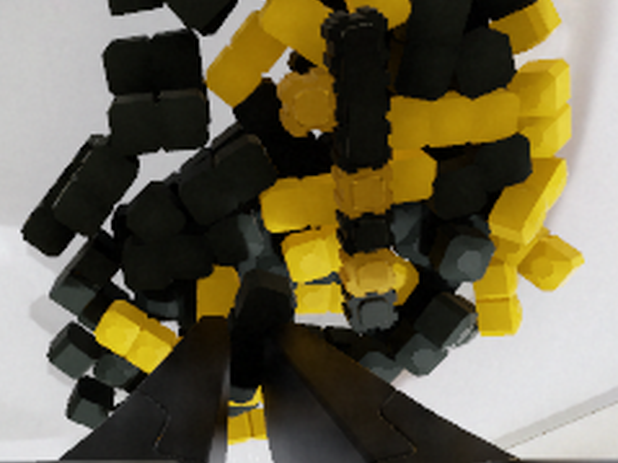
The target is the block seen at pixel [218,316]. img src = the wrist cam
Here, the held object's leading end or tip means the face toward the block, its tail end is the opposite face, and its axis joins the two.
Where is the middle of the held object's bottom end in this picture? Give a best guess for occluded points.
(247, 328)
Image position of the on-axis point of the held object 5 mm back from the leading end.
(249, 343)
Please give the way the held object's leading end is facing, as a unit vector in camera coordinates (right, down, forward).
[0.00, -0.49, 0.87]
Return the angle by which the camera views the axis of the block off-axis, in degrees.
30°
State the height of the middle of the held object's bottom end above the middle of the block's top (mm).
5.0 mm
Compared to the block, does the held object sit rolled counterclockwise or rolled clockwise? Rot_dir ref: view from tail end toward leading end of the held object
clockwise
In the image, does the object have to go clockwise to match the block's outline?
No.
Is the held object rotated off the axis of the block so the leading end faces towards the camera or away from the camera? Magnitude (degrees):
towards, 1°
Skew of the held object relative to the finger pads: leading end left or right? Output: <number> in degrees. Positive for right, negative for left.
0
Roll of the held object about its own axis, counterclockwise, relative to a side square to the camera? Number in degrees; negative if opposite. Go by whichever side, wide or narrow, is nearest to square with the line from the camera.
-29
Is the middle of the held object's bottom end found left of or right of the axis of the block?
right
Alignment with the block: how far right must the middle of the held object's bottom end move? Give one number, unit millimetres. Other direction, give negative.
-4.9
